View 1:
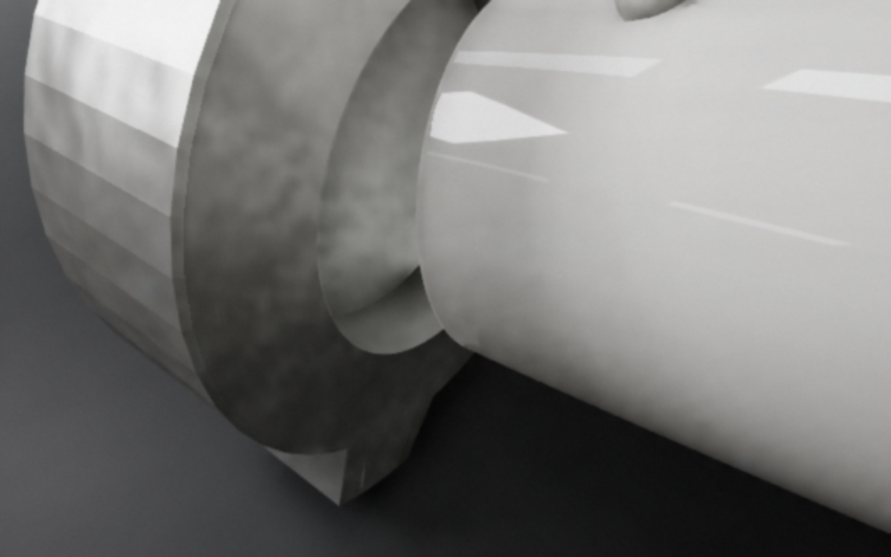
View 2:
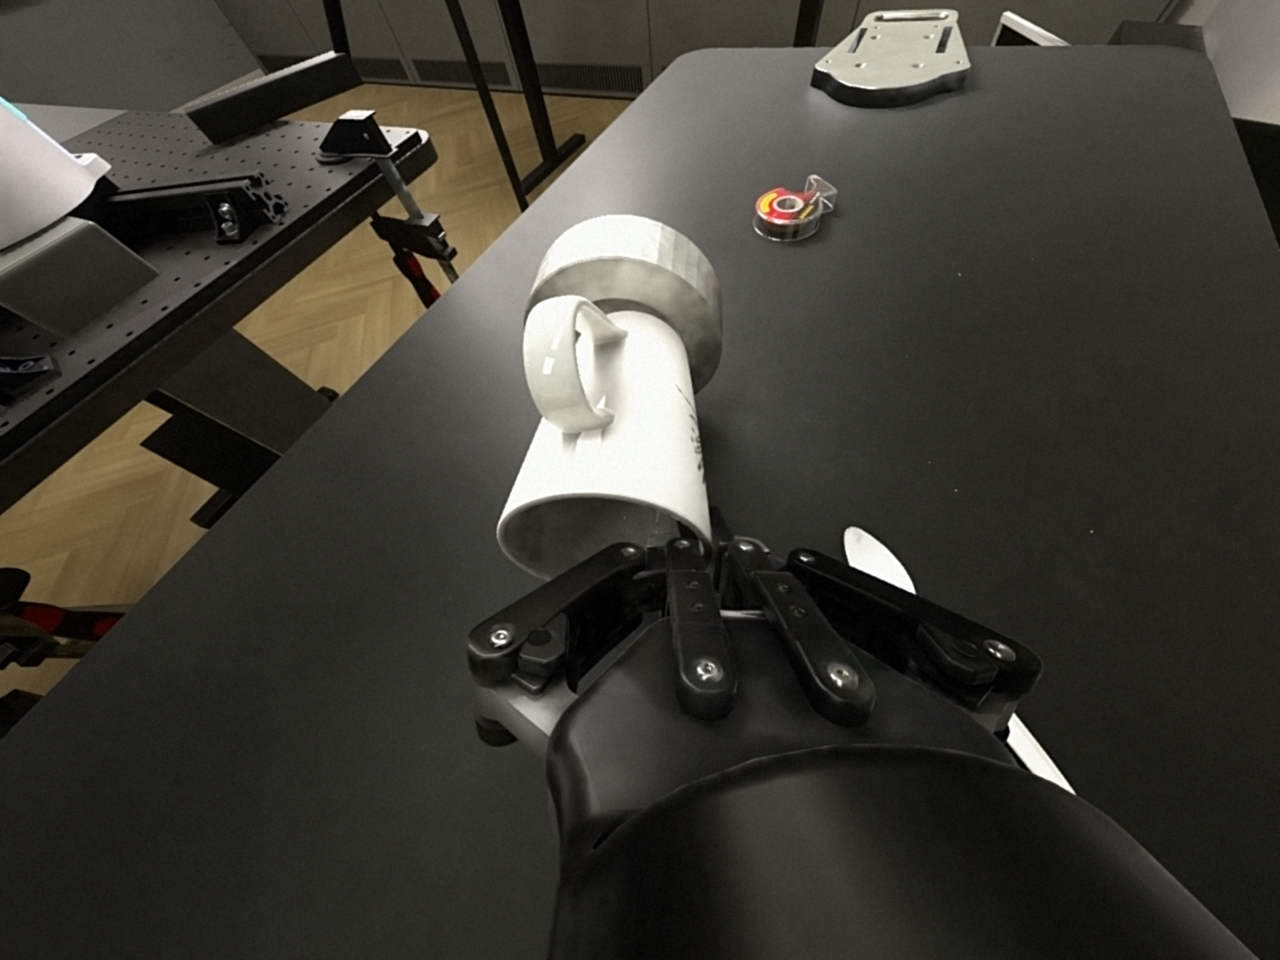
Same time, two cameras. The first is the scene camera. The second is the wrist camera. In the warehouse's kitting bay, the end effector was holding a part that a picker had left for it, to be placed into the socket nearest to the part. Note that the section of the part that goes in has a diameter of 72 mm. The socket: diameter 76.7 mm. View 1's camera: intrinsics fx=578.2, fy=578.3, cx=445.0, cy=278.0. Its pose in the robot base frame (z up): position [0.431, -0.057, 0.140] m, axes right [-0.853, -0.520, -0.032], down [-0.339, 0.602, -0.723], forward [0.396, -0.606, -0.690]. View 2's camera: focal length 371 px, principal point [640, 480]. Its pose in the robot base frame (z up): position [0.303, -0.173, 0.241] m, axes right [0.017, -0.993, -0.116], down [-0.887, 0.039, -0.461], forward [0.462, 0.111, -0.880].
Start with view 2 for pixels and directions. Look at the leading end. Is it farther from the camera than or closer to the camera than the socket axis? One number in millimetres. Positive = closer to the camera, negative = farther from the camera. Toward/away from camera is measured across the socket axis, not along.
1.5
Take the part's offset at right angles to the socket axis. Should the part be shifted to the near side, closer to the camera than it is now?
No
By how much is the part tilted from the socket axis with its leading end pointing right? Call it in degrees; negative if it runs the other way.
0
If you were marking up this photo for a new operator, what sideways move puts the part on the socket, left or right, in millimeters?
Left, 6.2 mm
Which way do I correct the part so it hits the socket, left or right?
left
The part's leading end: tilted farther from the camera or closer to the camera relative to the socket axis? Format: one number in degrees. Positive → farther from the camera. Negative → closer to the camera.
11
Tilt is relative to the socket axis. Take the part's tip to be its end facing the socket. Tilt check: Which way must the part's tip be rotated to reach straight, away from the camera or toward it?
The tip must be rotated 11° toward the camera.
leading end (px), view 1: [520, 180]
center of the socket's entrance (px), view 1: [460, 178]
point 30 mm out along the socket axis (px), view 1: [601, 232]
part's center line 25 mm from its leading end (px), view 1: [648, 198]
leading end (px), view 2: [630, 364]
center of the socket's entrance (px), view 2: [622, 352]
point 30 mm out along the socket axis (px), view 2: [616, 390]
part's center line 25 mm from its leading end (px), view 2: [627, 391]
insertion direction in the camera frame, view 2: [0.10, -0.89, 0.45]
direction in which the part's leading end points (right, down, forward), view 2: [0.07, -0.79, 0.61]
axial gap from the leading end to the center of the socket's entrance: 10.0 mm
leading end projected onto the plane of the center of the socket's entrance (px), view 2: [632, 352]
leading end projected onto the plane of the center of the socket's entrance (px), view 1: [478, 164]
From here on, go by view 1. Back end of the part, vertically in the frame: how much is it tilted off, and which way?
10°, up
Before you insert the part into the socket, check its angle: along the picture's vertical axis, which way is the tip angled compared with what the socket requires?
Down
